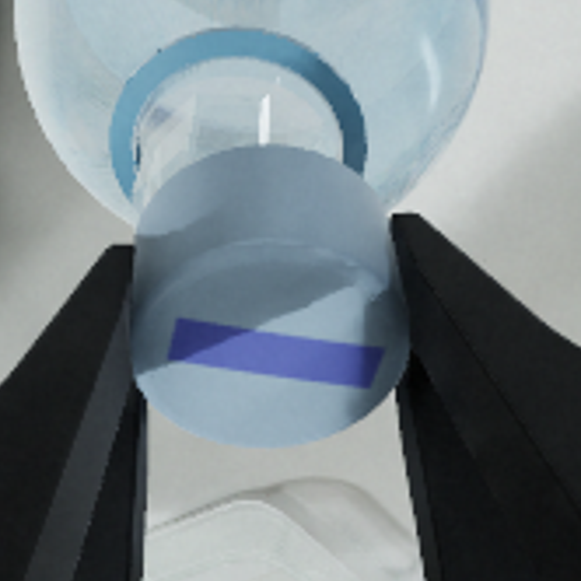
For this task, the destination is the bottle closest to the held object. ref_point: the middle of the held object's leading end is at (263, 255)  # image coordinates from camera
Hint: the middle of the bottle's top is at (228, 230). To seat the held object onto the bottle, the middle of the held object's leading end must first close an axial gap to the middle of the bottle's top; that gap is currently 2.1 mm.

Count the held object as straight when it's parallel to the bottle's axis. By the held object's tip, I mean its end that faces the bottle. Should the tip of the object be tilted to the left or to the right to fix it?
The tip should be tilted to the right.
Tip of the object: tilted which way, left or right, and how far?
4° to the left
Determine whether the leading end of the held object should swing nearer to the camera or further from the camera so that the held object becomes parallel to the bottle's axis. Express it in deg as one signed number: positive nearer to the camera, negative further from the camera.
-2
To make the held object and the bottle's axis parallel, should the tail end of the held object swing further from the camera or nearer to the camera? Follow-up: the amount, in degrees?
Nearer, 2°
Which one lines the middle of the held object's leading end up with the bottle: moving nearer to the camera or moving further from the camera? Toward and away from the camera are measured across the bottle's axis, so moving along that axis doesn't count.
Nearer
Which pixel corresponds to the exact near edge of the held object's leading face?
(274, 144)
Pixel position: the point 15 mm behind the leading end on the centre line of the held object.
(269, 343)
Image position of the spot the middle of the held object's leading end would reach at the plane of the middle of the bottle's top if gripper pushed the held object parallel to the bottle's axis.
(264, 244)
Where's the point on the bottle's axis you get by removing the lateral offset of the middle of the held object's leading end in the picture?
(227, 240)
